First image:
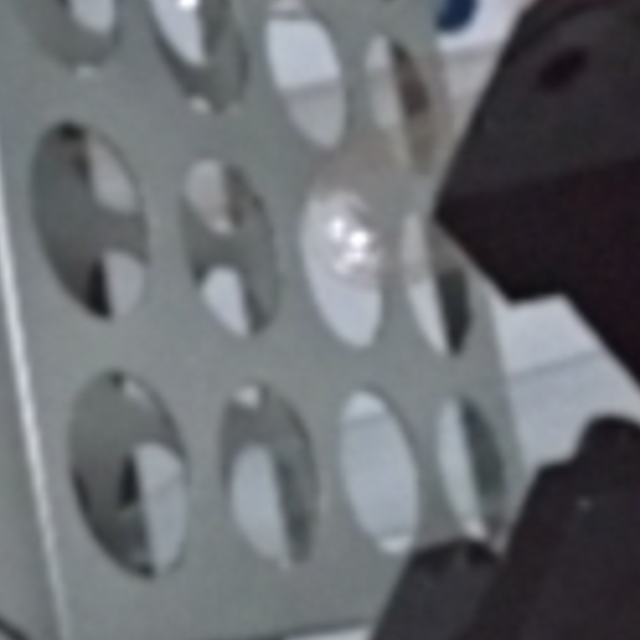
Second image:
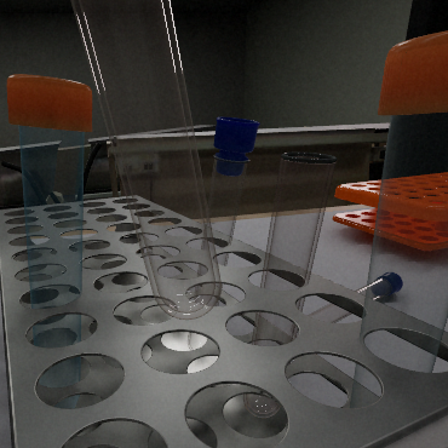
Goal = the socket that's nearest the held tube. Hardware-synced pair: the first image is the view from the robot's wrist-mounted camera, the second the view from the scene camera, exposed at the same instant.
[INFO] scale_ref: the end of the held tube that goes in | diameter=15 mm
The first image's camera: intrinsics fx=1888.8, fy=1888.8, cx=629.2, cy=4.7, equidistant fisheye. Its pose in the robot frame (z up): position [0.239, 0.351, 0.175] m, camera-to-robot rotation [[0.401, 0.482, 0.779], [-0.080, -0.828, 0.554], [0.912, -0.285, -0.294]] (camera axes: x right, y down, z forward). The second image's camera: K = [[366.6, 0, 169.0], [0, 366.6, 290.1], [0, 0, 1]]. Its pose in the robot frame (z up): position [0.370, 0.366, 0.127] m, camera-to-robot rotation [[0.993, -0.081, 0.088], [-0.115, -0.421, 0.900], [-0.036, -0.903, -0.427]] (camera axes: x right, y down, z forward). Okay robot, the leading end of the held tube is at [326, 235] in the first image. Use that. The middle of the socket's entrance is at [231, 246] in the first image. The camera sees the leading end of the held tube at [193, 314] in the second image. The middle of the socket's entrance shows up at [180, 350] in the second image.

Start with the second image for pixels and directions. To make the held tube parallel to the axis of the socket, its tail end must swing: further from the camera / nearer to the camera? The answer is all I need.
Further

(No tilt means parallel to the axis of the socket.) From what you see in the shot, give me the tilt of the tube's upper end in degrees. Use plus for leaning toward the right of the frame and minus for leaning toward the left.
-11°

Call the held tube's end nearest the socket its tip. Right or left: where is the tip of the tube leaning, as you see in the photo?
right

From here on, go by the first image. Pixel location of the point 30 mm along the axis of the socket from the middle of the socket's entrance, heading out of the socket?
[495, 171]

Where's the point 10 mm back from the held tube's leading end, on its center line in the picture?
[402, 205]

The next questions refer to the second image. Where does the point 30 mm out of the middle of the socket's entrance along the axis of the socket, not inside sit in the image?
[176, 225]

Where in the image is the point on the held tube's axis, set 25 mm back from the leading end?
[168, 207]

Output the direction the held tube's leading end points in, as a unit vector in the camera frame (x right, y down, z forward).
[0.22, 0.86, 0.46]

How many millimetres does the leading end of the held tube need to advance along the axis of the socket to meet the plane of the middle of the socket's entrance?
9 mm

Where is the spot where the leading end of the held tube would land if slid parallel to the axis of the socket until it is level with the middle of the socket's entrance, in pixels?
[193, 348]

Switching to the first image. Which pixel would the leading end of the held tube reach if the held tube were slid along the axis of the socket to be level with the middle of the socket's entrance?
[249, 256]

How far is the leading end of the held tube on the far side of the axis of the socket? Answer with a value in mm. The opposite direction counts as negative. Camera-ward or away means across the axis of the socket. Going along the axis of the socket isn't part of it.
3

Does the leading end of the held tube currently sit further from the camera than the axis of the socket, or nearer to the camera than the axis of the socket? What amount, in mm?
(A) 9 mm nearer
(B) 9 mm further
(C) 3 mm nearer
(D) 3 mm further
D

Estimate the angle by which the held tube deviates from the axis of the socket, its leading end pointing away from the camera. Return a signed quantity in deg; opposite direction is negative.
10

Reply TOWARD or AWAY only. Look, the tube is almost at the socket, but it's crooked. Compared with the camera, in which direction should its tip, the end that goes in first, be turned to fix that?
TOWARD
